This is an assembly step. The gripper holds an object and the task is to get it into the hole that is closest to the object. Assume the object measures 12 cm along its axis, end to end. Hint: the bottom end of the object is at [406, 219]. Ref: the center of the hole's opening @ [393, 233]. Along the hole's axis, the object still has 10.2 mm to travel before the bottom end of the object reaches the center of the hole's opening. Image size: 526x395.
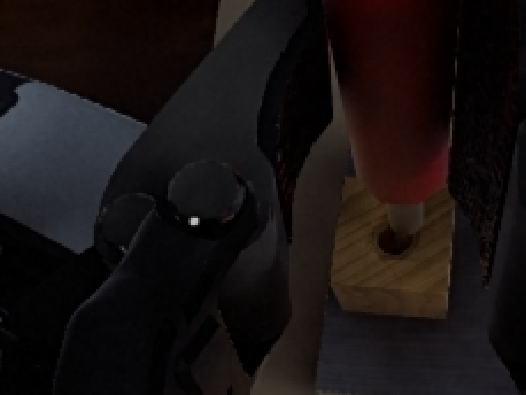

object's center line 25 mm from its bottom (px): [404, 187]
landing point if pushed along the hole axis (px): [407, 231]
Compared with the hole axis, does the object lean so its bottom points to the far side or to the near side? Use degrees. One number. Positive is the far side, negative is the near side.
+2
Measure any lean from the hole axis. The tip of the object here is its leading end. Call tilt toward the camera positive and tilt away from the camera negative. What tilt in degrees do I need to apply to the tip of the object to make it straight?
+2°
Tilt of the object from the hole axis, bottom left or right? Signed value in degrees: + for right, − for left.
-1
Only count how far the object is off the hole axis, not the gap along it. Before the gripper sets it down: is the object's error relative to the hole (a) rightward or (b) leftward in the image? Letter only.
a
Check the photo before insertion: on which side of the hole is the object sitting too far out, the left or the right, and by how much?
The right, 3.5 mm
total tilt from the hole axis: 2°
